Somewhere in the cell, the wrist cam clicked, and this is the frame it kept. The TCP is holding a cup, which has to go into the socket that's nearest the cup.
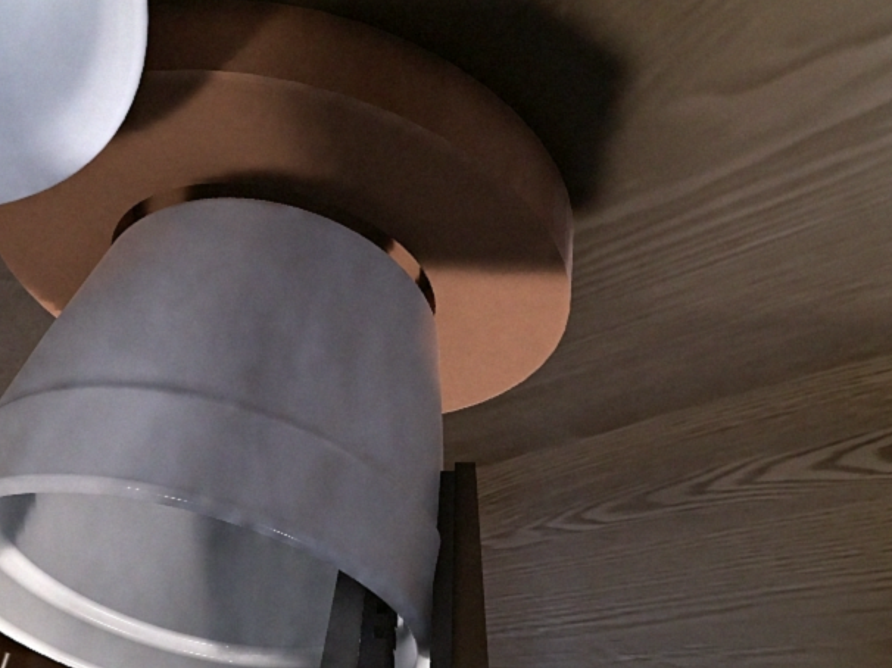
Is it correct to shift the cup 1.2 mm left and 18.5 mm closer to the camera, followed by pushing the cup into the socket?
No. That move goes the wrong way. Swing the cup's back end 2° right and 8° farther from the camera, pivoting on its leading end. Move the cup 1.2 mm left and 18.5 mm farther from the camera. Then guide it straight in.
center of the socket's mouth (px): [272, 290]
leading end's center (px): [271, 317]
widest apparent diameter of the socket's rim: 332 px
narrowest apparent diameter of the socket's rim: 174 px
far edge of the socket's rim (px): [254, 362]
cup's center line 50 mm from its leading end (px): [204, 534]
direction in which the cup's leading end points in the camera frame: [0.17, -0.73, 0.66]
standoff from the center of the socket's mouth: 17.9 mm
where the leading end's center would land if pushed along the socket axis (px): [288, 248]
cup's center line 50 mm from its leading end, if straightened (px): [211, 550]
